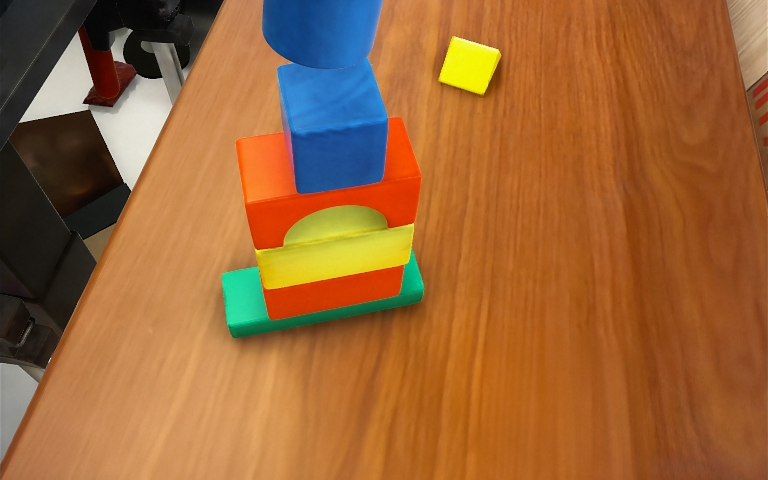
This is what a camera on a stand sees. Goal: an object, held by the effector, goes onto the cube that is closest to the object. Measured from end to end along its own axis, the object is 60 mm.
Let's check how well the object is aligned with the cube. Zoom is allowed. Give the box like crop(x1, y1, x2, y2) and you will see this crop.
crop(240, 0, 450, 210)
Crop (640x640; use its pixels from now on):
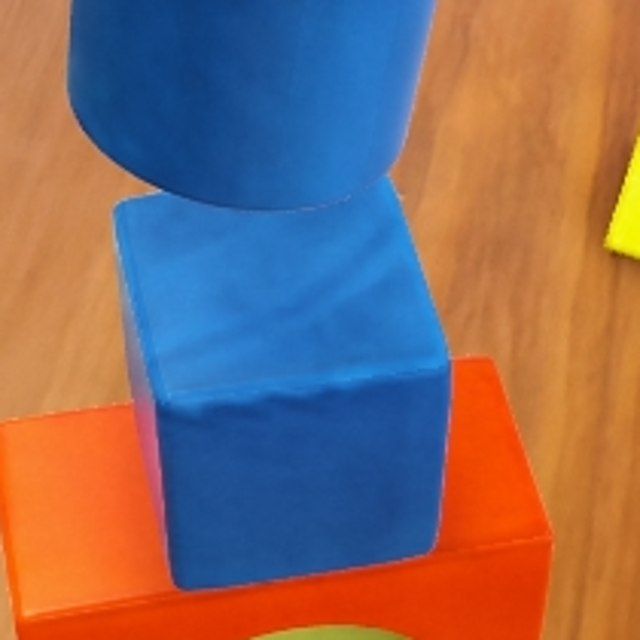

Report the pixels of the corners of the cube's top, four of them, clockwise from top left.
(106, 191), (389, 156), (458, 363), (153, 407)

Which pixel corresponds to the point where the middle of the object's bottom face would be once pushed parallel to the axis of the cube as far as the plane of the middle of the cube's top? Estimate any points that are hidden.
(246, 289)

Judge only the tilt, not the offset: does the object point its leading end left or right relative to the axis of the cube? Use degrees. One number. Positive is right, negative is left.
-8.3

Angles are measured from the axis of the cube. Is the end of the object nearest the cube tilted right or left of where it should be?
left

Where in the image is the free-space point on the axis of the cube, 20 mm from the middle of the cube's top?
(273, 111)

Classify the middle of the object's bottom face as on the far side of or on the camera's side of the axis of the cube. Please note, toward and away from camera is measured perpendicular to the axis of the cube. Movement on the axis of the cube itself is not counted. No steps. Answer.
camera's side

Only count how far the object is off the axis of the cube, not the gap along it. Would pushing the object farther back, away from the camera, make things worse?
No

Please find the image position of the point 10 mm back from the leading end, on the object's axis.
(251, 9)

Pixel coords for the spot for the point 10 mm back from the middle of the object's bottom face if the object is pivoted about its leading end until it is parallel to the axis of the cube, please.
(234, 12)

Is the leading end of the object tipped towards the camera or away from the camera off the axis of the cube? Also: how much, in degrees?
towards, 3.6°

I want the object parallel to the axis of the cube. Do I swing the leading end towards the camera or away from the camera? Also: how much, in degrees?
away, 3.6°

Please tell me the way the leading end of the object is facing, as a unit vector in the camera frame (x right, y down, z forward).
[-0.19, 0.60, 0.78]

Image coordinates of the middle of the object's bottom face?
(238, 109)

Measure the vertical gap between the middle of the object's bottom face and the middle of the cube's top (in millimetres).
21.8 mm

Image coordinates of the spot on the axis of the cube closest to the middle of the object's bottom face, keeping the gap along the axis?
(273, 94)
